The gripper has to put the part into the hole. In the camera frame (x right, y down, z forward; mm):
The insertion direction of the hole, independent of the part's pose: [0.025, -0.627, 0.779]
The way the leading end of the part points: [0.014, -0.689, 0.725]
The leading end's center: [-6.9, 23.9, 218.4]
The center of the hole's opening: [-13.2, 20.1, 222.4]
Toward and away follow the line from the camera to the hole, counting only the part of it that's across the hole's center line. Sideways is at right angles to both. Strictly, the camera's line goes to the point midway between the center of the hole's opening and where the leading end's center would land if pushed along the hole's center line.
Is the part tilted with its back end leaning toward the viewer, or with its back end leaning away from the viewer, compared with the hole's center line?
Away
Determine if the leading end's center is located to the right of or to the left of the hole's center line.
Right
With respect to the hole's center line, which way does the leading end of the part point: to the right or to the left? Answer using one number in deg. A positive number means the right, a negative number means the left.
-1
